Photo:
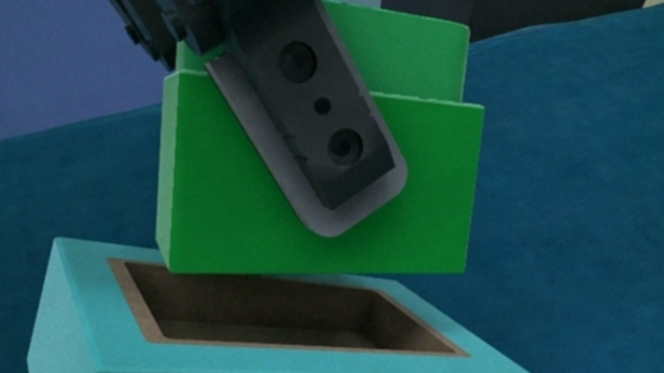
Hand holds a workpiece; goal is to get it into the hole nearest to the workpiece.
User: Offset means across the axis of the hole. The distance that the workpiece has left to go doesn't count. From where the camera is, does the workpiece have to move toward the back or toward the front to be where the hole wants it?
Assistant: front
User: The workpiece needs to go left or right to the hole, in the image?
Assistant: Right
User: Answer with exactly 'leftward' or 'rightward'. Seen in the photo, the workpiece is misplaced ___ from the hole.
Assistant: leftward
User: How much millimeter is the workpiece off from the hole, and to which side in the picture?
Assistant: 1 mm to the left
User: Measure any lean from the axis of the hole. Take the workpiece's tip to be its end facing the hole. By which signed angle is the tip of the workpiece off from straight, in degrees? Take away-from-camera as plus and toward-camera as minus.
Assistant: -2°
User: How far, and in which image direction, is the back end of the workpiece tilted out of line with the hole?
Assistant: 12° to the left
